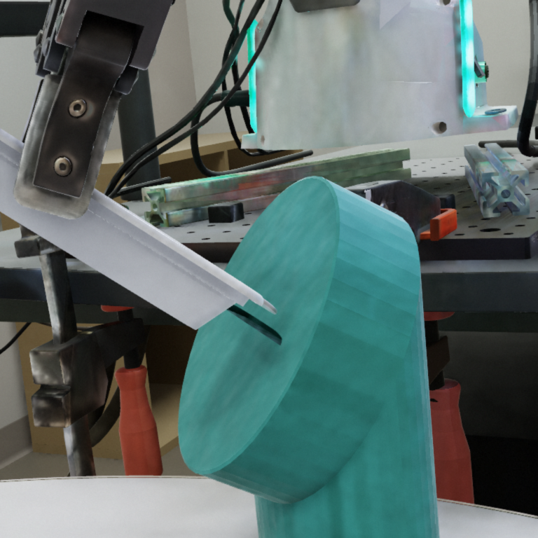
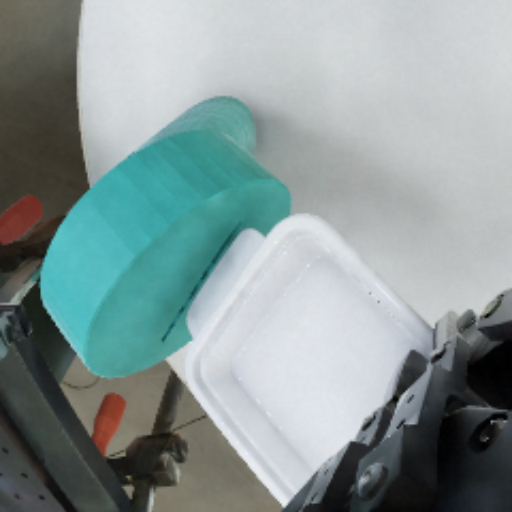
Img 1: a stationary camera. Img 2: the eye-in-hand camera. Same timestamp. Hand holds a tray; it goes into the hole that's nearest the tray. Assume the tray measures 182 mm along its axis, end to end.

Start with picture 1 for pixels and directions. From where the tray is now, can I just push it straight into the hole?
Not yet. Tilt the tray's back end 8° down in the image, pivoting on its leading end. Move the tray 0.0074 m down in the image and 0.0175 m away from the camera. Then slide it straight in.
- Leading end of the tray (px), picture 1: (259, 302)
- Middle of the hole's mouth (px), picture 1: (250, 320)
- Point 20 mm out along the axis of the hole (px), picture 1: (204, 300)
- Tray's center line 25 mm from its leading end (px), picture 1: (203, 267)
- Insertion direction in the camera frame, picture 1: [0.86, 0.39, 0.33]
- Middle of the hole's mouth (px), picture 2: (196, 287)
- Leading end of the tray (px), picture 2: (212, 271)
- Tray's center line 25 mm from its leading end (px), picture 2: (248, 315)
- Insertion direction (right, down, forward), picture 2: [-0.72, -0.65, 0.22]
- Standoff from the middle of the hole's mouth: 0.0060 m
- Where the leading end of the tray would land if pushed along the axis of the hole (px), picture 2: (203, 262)
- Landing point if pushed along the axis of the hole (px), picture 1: (273, 308)
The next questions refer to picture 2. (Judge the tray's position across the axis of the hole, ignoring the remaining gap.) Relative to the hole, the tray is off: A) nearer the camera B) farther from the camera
A
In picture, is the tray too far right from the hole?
Yes
